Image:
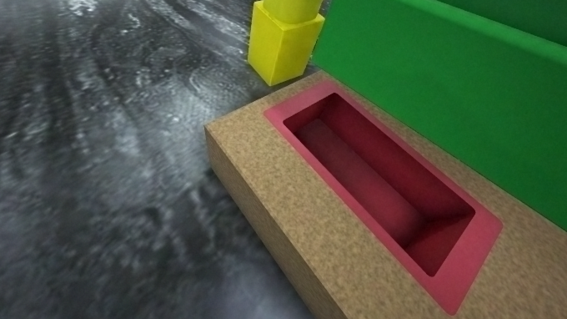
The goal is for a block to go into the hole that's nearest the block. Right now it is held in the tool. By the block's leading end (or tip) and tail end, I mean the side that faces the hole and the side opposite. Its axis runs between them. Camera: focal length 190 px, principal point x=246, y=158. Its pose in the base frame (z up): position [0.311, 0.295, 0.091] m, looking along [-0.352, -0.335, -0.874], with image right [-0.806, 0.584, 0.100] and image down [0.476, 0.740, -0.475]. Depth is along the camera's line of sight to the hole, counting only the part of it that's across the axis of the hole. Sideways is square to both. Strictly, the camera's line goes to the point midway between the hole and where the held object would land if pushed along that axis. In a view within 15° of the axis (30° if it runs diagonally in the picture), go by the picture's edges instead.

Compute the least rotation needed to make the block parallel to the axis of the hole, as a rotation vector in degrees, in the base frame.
[-5, 0, 0]
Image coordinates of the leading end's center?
x=448, y=105
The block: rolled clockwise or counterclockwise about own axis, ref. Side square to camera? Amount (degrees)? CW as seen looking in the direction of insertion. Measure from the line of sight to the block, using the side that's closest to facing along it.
2 deg counterclockwise
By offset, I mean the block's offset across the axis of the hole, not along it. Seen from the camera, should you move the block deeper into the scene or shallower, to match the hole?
Shallower
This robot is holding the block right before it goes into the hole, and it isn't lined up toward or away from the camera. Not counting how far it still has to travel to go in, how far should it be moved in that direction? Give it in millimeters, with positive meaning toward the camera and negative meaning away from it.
+1.0 mm
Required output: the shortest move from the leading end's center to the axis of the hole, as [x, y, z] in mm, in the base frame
[1.1, 1.1, 0.0]
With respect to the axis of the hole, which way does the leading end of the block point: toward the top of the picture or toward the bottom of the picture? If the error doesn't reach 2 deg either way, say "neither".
down
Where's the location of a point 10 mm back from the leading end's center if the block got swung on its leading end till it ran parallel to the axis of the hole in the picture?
x=501, y=68
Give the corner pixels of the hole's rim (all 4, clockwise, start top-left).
x=281, y=121, x=335, y=91, x=477, y=211, x=432, y=279
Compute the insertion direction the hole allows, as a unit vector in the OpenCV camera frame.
[-0.10, 0.48, 0.87]
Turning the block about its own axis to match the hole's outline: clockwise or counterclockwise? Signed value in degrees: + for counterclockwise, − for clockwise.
-1
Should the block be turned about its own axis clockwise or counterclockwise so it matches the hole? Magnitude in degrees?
1 deg clockwise
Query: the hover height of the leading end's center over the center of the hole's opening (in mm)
27.9
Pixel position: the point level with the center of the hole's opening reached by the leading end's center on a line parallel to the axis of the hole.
x=371, y=159
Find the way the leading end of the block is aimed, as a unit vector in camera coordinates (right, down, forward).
[-0.05, 0.54, 0.84]
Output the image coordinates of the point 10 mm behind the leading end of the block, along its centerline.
x=497, y=66
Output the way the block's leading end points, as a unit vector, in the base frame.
[0.00, 0.08, -1.00]
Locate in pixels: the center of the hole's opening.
x=371, y=163
